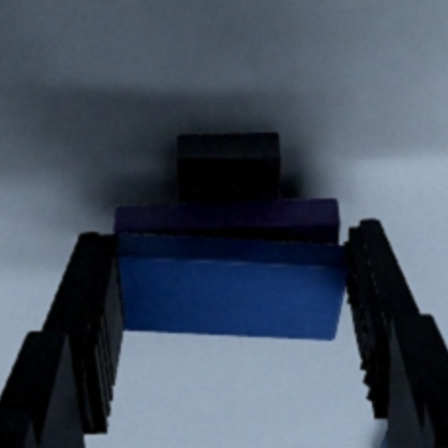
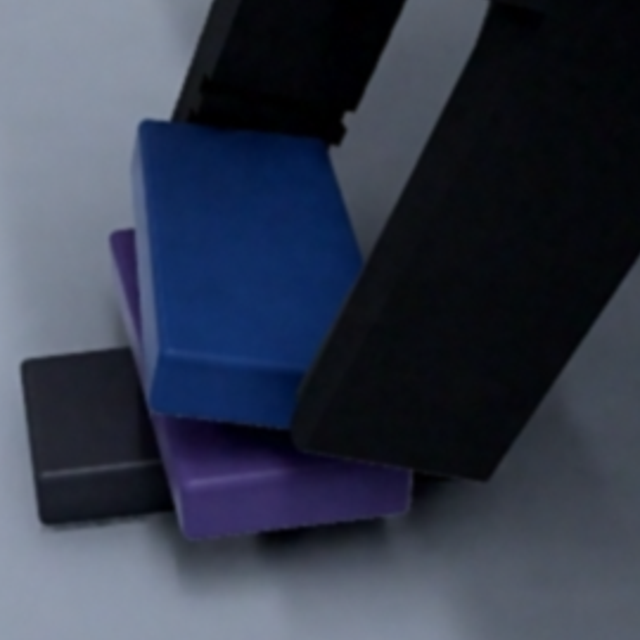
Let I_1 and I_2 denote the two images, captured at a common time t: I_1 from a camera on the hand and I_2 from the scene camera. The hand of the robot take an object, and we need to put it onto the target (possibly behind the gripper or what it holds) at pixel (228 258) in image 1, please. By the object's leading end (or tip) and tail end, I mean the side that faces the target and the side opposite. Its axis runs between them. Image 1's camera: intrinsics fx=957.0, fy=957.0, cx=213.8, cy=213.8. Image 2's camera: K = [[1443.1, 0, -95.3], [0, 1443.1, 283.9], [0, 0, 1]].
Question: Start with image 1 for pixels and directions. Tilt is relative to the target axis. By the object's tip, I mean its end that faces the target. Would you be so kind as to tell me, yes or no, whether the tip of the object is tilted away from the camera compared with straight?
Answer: Yes
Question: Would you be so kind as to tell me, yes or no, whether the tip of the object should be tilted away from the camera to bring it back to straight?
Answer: No
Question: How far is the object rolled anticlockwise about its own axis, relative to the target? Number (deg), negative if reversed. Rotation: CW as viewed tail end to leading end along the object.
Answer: -7
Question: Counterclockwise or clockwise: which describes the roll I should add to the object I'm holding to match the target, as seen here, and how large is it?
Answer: Counterclockwise, 7°.
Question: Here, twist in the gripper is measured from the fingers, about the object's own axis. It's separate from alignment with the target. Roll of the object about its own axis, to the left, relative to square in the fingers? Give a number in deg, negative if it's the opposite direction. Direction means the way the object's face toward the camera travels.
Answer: -7
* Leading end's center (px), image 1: x=228, y=276
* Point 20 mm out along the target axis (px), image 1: x=229, y=346
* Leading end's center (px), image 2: x=239, y=290
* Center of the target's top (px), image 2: x=241, y=326
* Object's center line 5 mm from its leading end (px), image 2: x=250, y=245
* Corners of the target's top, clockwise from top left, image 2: x=105, y=227, x=289, y=202, x=420, y=457, x=179, y=488
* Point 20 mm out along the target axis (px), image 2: x=236, y=142
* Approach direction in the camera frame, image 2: [0.14, 0.83, 0.53]
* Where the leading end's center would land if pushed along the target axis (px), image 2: x=240, y=326
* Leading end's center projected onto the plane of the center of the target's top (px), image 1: x=228, y=258
